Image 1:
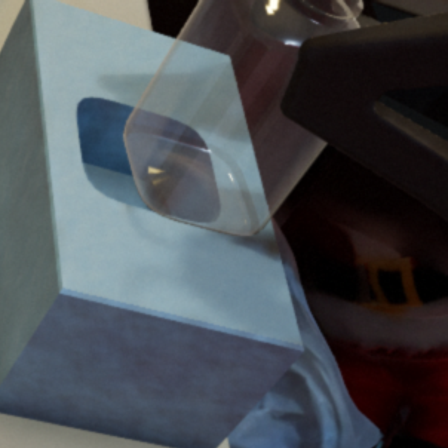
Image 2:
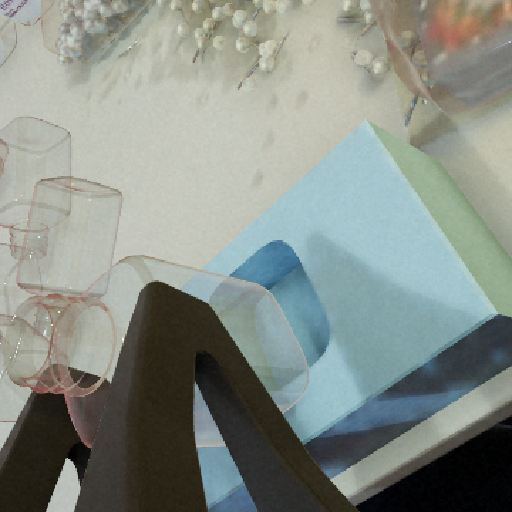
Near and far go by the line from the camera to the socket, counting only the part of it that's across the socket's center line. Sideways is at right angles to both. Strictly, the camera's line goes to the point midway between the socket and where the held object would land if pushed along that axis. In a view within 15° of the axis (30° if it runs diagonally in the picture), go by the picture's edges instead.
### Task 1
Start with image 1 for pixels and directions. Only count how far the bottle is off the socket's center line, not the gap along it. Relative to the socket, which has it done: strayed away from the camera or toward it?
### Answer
toward
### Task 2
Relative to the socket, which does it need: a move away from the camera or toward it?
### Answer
away
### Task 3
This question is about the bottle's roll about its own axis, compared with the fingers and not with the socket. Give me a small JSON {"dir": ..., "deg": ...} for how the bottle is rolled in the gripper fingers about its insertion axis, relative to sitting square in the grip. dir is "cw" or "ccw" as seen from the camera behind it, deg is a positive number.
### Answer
{"dir": "ccw", "deg": 3}
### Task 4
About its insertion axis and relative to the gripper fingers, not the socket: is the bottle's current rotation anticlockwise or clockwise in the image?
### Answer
anticlockwise
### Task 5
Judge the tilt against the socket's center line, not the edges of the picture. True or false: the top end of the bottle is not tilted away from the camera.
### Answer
False
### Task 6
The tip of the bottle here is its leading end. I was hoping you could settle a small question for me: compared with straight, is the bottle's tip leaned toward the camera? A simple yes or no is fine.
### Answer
Yes
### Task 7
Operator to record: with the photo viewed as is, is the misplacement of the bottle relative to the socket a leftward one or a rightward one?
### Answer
Rightward
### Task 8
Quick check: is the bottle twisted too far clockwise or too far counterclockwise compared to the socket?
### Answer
counterclockwise
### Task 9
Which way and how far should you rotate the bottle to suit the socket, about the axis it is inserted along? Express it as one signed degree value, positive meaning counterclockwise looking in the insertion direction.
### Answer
-2°
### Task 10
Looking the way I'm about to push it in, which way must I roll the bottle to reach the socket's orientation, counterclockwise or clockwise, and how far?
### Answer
Clockwise, 2°.
